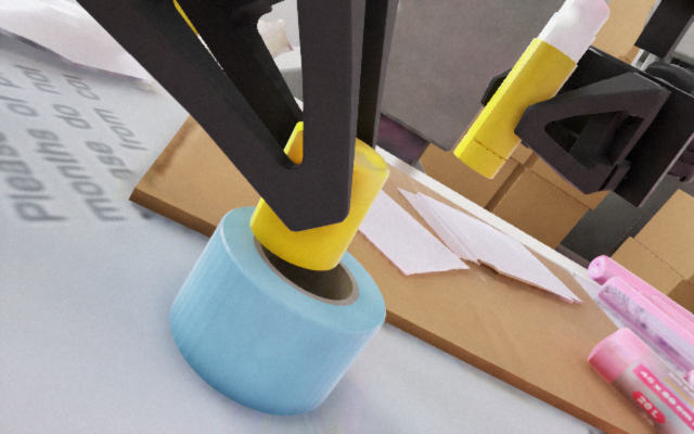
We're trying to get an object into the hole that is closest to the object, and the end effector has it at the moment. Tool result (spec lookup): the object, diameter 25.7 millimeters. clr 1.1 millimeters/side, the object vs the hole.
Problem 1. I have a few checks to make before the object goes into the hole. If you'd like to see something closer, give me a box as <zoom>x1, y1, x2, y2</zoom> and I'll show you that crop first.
<zoom>150, 150, 360, 360</zoom>
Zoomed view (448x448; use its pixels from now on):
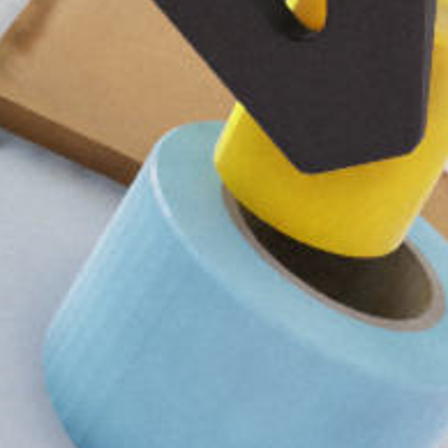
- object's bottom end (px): (311,190)
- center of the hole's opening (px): (337,241)
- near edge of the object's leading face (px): (281,231)
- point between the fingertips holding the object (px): (390,136)
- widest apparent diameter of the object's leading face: 208 px
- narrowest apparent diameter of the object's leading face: 92 px
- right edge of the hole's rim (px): (432,304)
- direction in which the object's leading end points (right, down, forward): [-0.46, 0.81, 0.36]
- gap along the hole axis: 3 mm
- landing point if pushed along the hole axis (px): (300,206)
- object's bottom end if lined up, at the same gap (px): (348,225)
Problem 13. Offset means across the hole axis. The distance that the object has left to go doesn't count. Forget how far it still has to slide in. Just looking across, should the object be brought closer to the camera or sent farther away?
closer
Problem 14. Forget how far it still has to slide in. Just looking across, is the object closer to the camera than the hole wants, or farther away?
farther away
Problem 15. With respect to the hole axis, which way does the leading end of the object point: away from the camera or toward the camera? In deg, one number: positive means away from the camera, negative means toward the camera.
3
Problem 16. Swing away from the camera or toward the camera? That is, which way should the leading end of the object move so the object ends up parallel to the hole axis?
toward
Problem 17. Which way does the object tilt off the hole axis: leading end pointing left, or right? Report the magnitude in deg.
5° right
